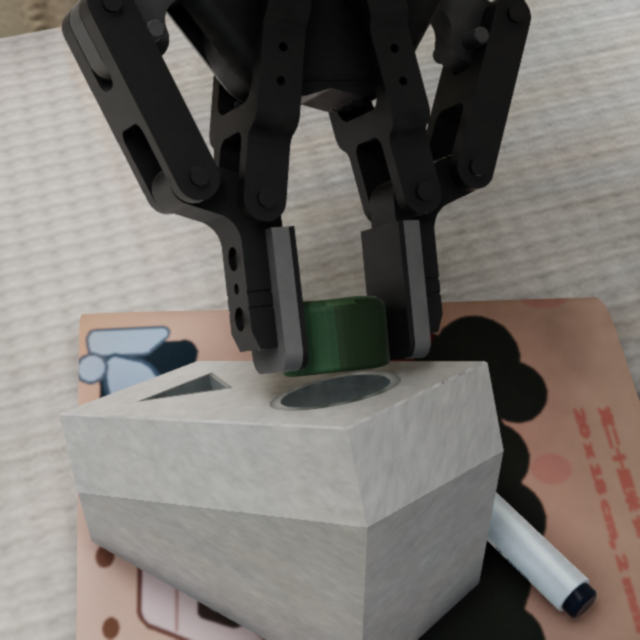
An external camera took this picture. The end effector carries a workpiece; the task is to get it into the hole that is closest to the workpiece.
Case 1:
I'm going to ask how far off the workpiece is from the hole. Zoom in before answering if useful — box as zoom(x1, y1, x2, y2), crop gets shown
zoom(220, 200, 460, 440)
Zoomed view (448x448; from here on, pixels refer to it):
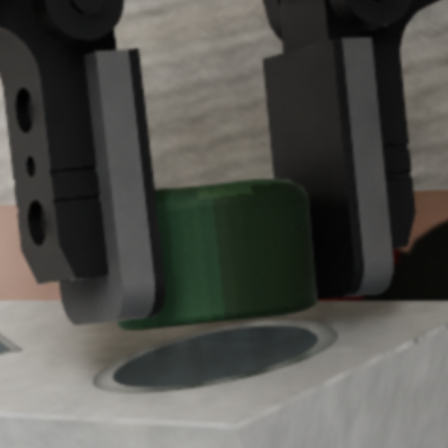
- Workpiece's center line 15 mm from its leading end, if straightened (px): (200, 223)
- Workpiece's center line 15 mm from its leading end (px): (209, 220)

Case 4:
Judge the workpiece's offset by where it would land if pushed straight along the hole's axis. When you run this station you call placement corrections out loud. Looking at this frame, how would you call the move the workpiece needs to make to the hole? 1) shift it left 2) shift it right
1
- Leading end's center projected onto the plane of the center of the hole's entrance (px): (226, 354)
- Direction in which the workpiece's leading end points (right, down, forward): [0.10, 0.99, -0.02]

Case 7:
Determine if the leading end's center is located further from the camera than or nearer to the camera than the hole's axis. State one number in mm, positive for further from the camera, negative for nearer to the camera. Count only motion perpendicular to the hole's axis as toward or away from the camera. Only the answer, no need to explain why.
0
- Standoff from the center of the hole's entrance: 5 mm
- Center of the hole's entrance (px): (216, 355)
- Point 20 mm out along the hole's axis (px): (189, 225)

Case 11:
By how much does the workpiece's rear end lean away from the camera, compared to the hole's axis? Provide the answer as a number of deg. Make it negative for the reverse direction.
11

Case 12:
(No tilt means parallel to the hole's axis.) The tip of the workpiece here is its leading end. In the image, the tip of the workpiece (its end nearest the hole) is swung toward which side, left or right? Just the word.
left
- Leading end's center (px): (219, 320)
